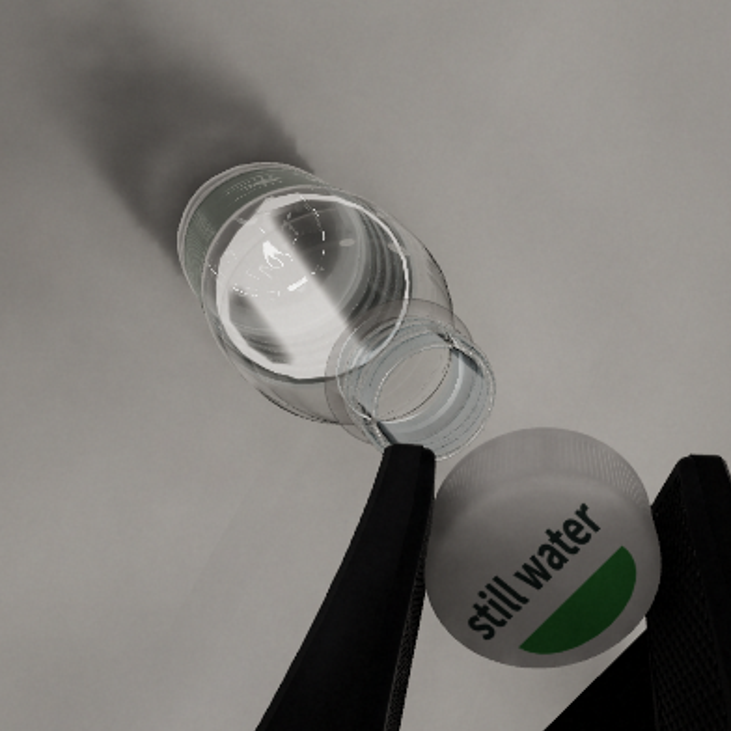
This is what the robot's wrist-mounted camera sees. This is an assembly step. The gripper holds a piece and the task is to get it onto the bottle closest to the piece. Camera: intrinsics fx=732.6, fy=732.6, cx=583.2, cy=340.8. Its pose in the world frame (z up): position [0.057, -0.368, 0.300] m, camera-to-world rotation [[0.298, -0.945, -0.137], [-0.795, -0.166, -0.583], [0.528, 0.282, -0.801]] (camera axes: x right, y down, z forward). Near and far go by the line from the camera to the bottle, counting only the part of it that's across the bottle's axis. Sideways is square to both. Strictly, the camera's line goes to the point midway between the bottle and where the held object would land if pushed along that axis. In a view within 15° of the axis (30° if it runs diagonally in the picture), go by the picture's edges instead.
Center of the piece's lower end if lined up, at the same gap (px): [544, 508]
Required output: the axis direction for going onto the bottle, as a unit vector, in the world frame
[0.00, 0.00, -1.00]
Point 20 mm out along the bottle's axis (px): [480, 446]
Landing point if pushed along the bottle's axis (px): [435, 417]
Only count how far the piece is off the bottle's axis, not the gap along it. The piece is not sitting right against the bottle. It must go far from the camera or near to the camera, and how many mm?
Near to the camera, by 1.9 mm.
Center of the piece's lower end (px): [542, 524]
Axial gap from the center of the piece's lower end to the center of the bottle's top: 42.0 mm
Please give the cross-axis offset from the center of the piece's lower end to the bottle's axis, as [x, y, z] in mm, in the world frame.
[2.6, 0.6, 0.0]
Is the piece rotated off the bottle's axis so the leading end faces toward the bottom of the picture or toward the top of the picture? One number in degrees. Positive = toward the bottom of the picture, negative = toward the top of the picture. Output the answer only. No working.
-23
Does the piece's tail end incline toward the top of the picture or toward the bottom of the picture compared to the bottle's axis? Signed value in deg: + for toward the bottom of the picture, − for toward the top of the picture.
+23
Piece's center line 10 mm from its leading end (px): [543, 569]
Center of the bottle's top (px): [436, 404]
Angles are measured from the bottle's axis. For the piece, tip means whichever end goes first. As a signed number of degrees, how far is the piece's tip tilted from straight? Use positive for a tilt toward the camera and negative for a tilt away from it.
-16°
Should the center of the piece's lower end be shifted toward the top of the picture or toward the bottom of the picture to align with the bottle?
Up
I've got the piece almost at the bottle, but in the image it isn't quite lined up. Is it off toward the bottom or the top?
bottom
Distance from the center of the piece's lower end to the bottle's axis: 2.6 mm
